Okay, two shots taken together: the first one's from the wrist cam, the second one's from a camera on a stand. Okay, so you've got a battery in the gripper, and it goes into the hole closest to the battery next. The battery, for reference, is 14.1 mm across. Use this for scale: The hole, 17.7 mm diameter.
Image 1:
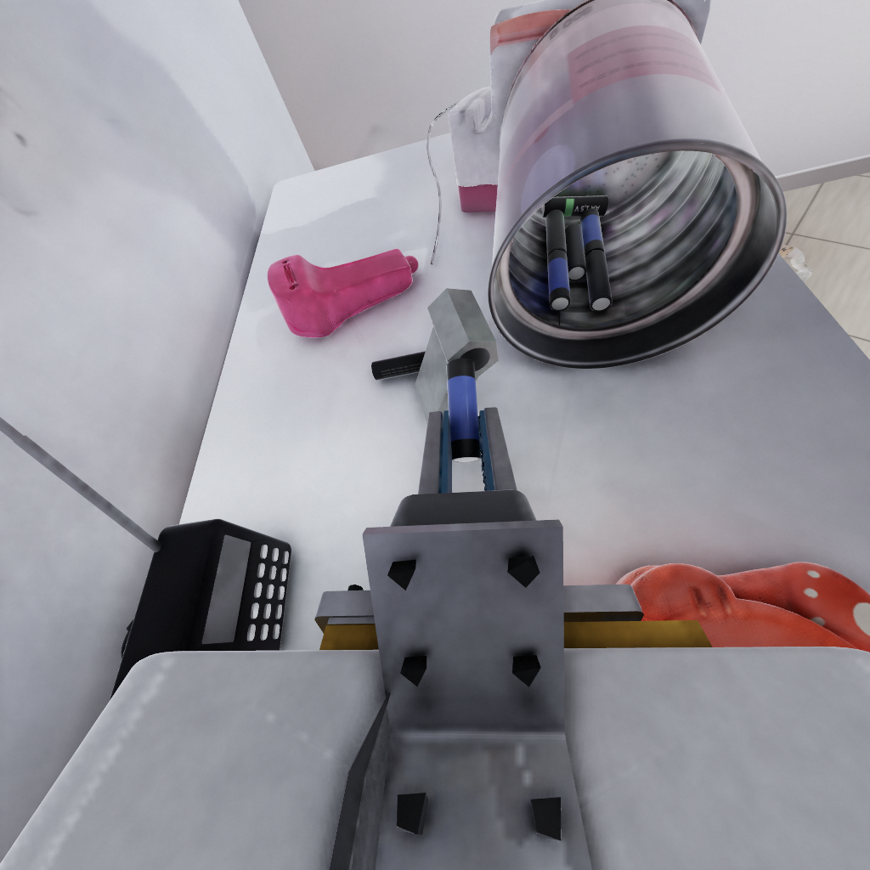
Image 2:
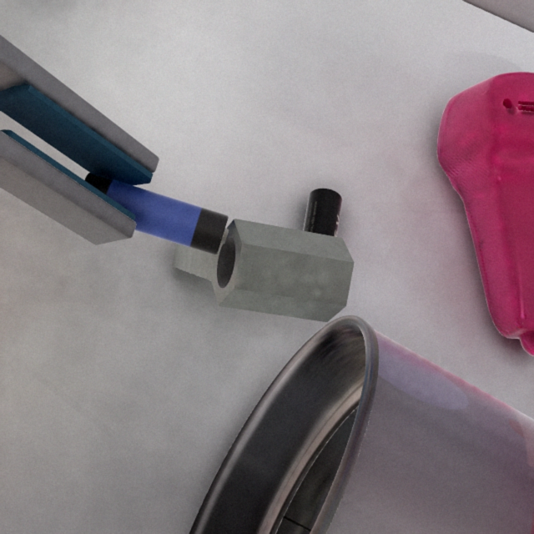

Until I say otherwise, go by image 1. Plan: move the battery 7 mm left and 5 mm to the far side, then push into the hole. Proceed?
Not yet. That move goes the wrong way. Swing the battery's tail end 17 deg right and 11 deg to the near side, pivoting on its leading end. Move the battery 7 mm right and 5 mm to the far side. Then guide it straight in.
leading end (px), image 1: [460, 362]
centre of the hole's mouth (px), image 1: [473, 360]
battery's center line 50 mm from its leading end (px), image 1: [466, 459]
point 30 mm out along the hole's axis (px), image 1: [493, 406]
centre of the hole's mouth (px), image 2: [226, 262]
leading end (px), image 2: [226, 236]
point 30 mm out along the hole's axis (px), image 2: [140, 248]
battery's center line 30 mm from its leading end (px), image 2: [141, 210]
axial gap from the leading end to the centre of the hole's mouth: 1 mm
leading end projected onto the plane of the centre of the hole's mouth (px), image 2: [230, 237]
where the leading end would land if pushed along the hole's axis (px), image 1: [459, 359]
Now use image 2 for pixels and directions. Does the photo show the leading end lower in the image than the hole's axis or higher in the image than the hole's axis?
higher
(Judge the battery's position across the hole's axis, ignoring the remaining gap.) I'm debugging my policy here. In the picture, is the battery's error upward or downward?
Upward
